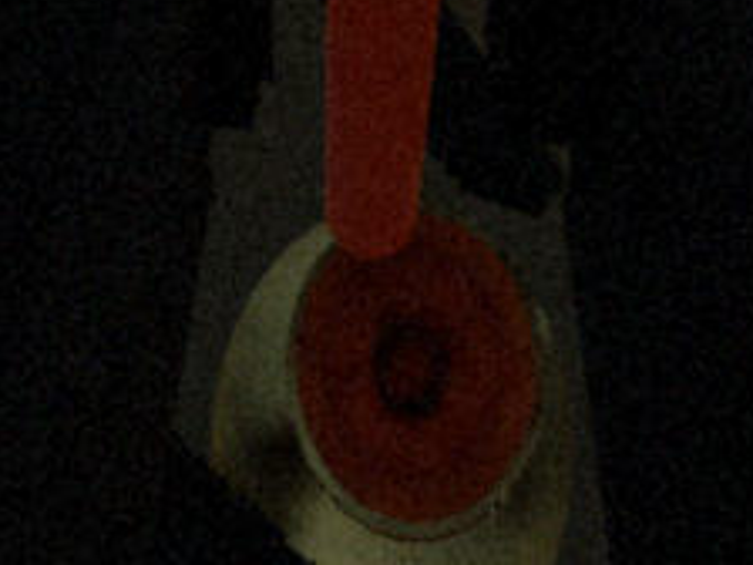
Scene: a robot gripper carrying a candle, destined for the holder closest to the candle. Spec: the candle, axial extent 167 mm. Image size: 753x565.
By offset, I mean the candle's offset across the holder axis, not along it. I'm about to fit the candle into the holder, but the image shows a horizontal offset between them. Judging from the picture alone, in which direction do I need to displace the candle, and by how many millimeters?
Right, 6.8 mm.
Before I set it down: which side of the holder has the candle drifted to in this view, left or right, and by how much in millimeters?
Left, 6.8 millimeters
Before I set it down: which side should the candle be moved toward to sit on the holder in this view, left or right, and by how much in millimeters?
Right, 6.8 millimeters
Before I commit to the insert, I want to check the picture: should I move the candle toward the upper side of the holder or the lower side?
Move it toward the lower side in the picture.
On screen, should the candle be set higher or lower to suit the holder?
lower
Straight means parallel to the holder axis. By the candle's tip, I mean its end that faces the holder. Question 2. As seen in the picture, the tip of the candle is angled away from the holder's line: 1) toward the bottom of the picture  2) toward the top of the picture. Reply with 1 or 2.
1
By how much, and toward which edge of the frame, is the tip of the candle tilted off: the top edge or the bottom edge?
11° toward the bottom edge
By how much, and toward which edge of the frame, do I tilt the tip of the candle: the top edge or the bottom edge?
11° toward the top edge
